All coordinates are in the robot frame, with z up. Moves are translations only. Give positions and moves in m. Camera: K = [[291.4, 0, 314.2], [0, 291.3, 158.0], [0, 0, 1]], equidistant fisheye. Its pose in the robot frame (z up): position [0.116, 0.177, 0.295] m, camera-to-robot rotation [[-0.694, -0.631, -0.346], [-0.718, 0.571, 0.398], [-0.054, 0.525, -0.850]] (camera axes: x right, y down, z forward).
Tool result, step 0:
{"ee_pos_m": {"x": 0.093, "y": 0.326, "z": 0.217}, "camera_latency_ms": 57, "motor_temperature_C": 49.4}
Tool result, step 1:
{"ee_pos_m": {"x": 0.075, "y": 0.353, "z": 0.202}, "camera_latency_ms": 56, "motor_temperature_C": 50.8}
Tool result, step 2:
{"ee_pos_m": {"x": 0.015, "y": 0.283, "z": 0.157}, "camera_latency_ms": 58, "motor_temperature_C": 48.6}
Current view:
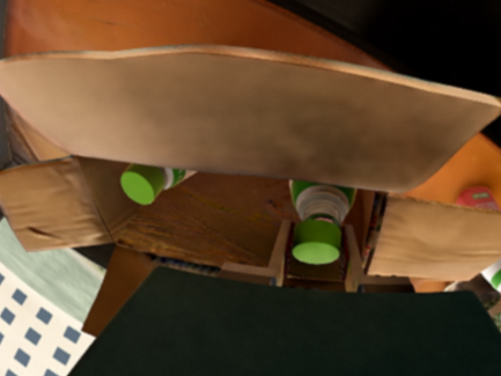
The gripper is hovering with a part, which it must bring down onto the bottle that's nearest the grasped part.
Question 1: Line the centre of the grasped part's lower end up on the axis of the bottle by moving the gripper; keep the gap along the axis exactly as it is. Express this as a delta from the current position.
{"x": -0.002, "y": -0.002, "z": 0.000}
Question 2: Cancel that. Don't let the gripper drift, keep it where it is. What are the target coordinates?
{"x": 0.015, "y": 0.283, "z": 0.157}
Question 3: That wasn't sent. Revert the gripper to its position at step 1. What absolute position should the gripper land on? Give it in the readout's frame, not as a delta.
{"x": 0.075, "y": 0.353, "z": 0.202}
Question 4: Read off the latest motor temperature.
48.6 C
